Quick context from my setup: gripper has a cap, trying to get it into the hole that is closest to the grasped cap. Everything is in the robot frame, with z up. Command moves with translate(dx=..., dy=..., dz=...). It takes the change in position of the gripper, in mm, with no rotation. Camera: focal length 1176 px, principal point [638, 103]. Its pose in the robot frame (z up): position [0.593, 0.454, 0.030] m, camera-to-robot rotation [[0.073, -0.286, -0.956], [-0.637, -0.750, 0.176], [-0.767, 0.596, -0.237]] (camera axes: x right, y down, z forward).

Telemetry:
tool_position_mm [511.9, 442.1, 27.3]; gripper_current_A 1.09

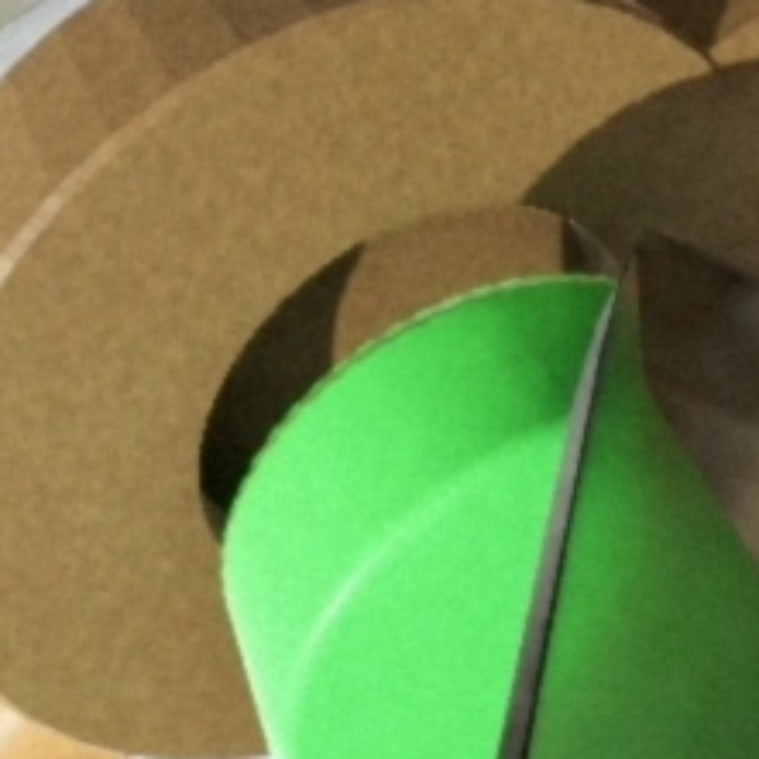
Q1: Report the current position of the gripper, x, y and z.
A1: [511.9, 442.1, 27.3]
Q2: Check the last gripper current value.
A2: 1.09 A
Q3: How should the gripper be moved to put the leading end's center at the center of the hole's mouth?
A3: translate(dx=-12.6, dy=7.4, dz=0.3)
